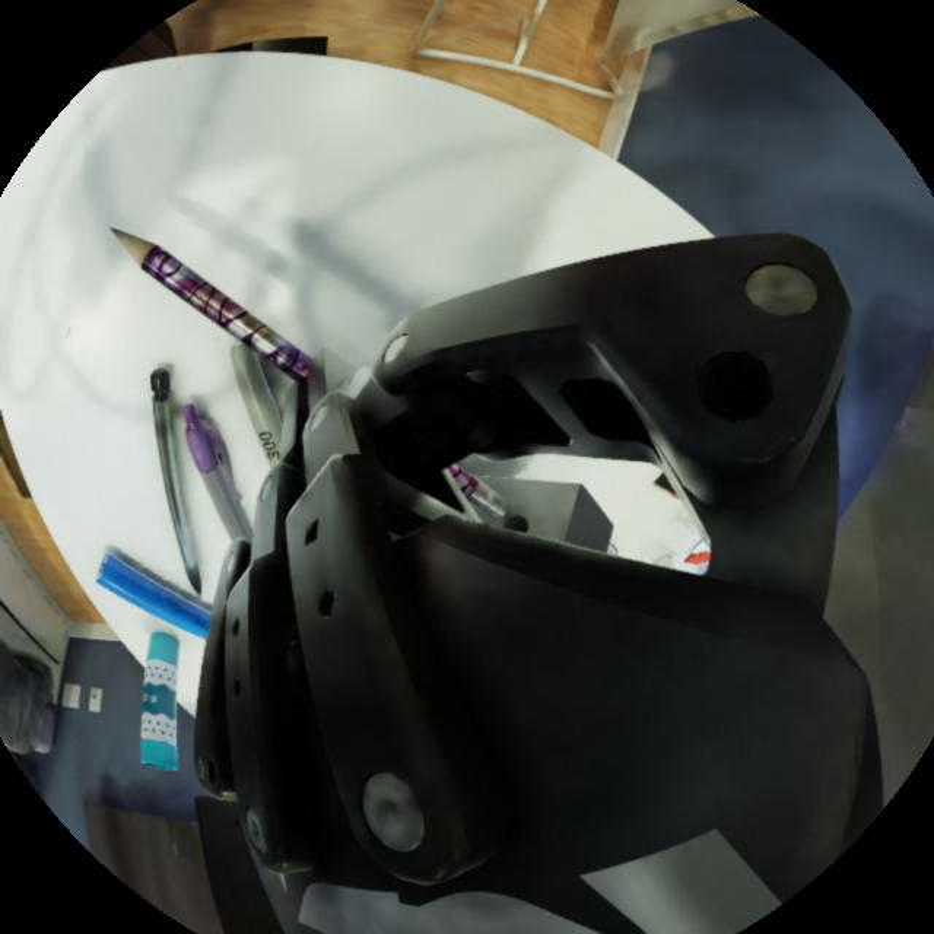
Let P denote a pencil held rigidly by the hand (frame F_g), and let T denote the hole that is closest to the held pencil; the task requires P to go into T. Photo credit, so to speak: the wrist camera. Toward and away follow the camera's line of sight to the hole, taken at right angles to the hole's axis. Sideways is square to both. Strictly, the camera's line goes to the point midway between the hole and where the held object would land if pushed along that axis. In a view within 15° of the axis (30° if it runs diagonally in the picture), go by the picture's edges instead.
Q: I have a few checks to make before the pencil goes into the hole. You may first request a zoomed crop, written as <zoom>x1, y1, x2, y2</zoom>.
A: <zoom>420, 440, 570, 590</zoom>
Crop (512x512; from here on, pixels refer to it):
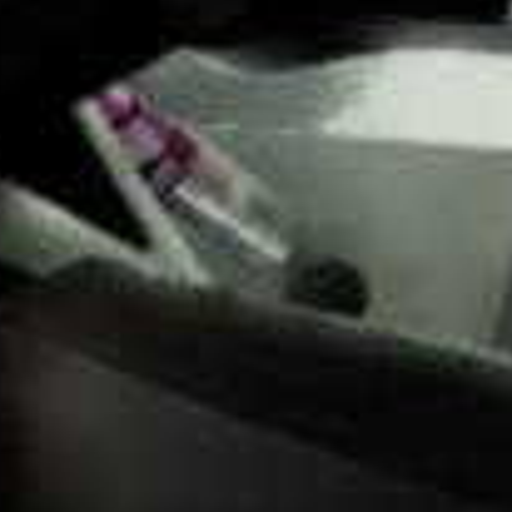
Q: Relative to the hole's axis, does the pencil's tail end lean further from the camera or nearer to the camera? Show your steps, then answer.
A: If it were straight, the pencil would be seen about 41° from end-on
It's seen about 48° from end-on
Its tail end leans 48 - 41 = 7° further from the camera, so its leading end points nearer to the camera
Answer: Further
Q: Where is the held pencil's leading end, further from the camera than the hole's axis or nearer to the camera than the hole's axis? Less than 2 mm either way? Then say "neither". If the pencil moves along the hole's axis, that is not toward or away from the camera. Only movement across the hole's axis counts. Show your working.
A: Leading end at x=276, y=239, hole at x=321, y=307
Gap along the axis ≈ 3.3 mm
Pushed straight in, it lands at x=291, y=251
Its miss has a component of 57.7 px further from the camera
Scale that way ≈ 6.81 px/mm
Offset = 57.7 / 6.81 = 8.5 mm
Answer: Further
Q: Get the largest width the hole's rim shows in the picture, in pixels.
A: 106
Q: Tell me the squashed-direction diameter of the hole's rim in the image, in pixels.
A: 83
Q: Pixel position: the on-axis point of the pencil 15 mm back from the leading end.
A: x=191, y=180
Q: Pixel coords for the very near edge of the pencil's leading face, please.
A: x=296, y=254
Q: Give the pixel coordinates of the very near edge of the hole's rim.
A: x=355, y=333
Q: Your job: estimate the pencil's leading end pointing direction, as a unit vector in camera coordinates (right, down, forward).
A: [0.66, 0.49, 0.56]
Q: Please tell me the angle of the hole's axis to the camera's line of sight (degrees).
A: 37
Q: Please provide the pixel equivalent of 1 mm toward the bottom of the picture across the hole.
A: 8.9
